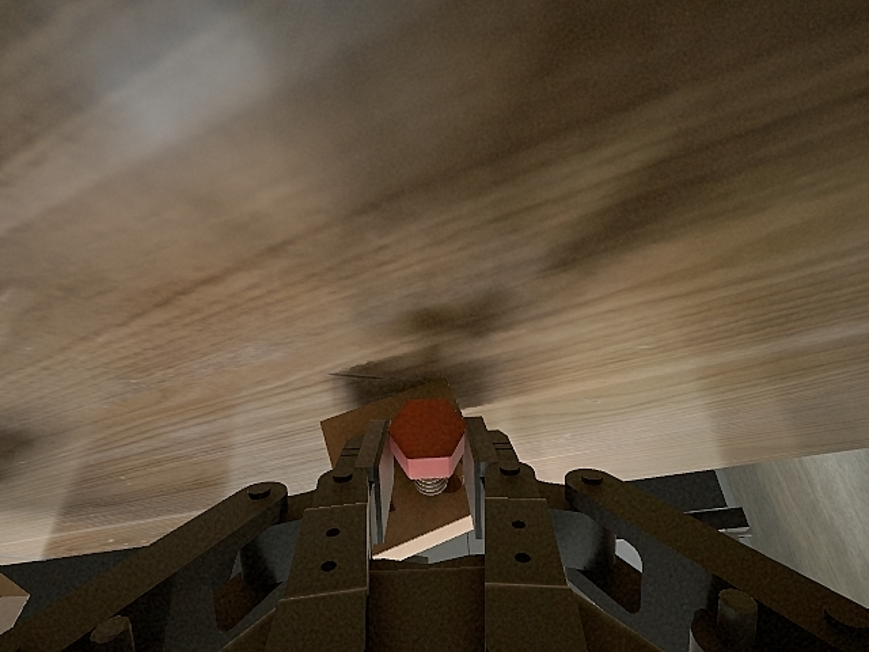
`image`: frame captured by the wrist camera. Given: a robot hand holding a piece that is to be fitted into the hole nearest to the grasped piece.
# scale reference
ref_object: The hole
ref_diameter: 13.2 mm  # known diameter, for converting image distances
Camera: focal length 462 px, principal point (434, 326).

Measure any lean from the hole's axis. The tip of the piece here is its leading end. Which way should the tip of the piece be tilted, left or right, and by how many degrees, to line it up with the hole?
Left, 1.9 degrees
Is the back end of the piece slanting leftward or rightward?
It slants leftward.
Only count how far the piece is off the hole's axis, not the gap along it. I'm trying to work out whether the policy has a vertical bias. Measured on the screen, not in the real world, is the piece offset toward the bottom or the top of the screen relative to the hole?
Bottom
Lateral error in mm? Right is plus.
-6 mm
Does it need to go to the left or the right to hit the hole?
right
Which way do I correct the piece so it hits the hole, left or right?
right
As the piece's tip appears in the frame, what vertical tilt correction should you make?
Tip tilted up
